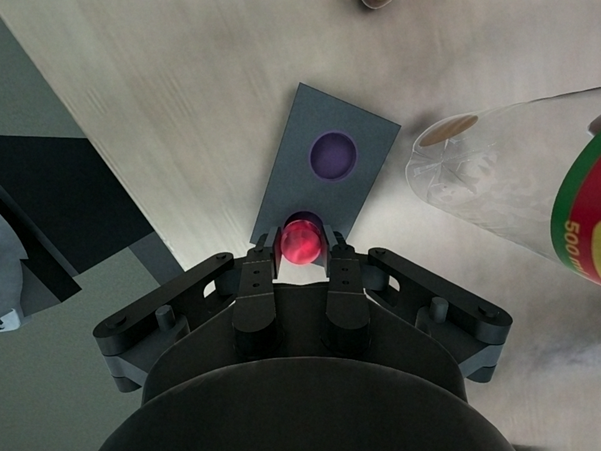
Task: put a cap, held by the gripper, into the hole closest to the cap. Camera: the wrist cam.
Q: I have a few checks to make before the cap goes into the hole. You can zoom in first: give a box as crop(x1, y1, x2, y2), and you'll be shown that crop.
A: crop(250, 190, 350, 290)
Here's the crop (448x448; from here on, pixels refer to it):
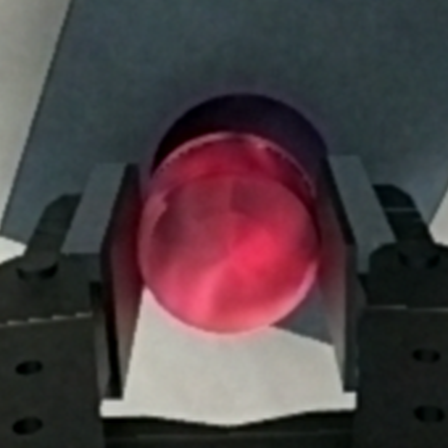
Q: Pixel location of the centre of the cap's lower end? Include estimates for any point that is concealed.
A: (229, 214)
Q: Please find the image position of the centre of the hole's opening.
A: (241, 181)
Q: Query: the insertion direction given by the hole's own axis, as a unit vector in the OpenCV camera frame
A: [0.01, -0.35, 0.94]
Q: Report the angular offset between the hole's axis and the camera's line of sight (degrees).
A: 22 degrees
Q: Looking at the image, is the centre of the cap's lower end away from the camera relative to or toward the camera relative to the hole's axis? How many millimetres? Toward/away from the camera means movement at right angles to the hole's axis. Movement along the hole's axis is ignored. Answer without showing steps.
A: away, 3.0 mm
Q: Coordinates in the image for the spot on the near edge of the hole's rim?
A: (241, 93)
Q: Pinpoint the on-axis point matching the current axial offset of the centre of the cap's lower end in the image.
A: (241, 198)
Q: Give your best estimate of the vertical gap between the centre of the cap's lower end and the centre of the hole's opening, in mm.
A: 7.9 mm
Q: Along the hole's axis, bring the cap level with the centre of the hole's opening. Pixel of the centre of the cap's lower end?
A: (229, 197)
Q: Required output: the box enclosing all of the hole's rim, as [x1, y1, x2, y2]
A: [150, 93, 332, 264]
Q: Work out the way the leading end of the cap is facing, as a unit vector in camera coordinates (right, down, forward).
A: [0.01, -0.35, 0.94]
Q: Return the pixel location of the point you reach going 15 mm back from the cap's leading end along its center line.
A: (229, 252)
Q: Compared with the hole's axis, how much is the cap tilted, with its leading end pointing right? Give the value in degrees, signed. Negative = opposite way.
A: 0
